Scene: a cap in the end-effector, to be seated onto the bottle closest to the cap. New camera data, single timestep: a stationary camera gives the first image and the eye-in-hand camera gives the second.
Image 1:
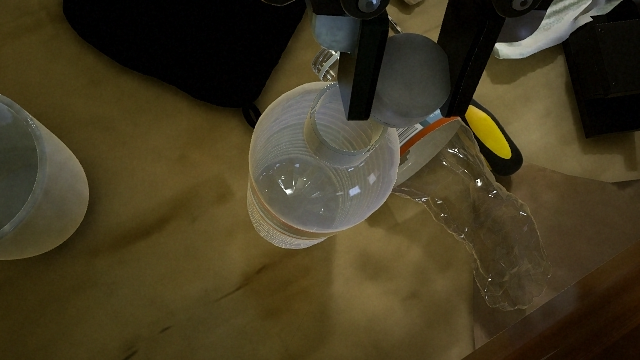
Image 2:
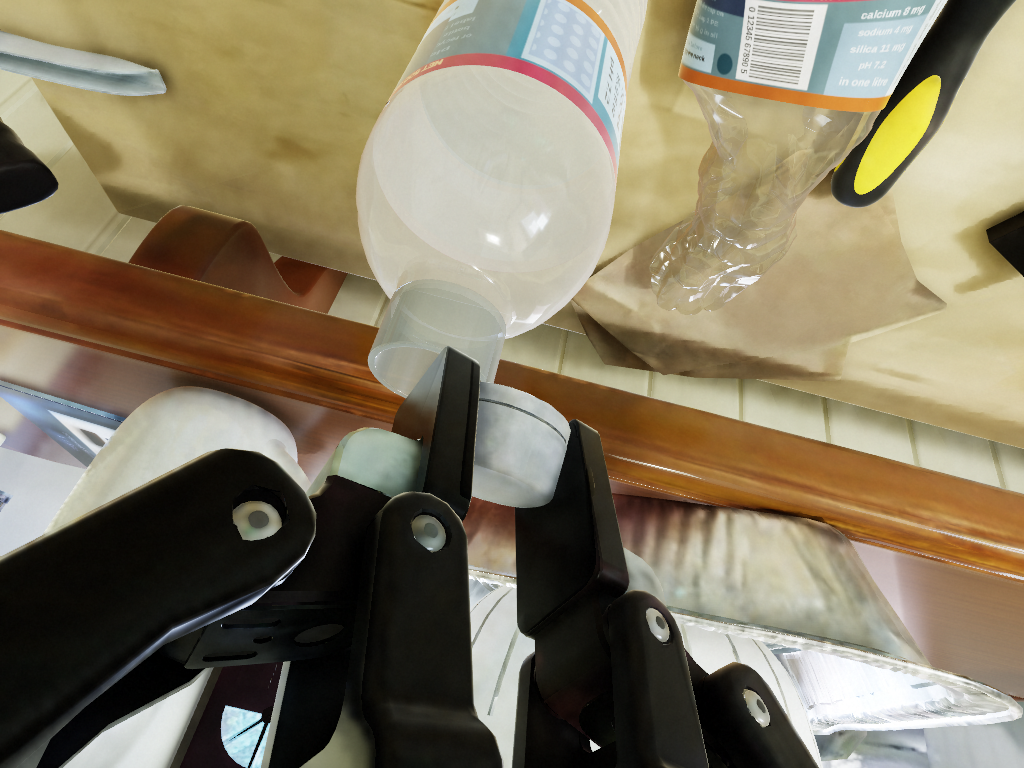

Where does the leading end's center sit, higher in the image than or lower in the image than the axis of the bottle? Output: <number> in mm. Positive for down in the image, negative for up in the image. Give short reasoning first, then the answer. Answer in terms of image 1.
Leading end at (397, 88), bottle at (350, 117)
Gap along the axis ≈ 3.5 mm
Pushed straight on, it lands at (393, 92)
Its miss has a component of 26.4 px up in the image
Scale that way ≈ 2.92 px/mm
Offset = 26.4 / 2.92 = 9.0 mm
So: -9.0
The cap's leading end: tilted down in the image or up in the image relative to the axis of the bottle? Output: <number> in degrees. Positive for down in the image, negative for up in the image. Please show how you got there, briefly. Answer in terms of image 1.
Leading end at (397, 88)
10 mm back along its center line: (406, 79)
If it were straight, that would be at (406, 76)
The difference has a component of 2.9 px down in the image
At about 3.11 px/mm, that's 2.9 / 3.11 = 0.9 mm
Its back end leans asin(0.9 / 10) = 5° that way, so its leading end points up in the image
So: -5
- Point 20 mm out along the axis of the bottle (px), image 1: (365, 94)
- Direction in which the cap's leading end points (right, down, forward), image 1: [-0.12, 0.10, 0.99]
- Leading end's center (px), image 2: (506, 414)
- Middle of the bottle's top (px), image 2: (428, 380)
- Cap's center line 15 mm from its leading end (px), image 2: (484, 483)
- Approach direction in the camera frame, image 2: [0.20, -0.84, 0.50]
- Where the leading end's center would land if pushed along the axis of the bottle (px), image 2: (510, 399)
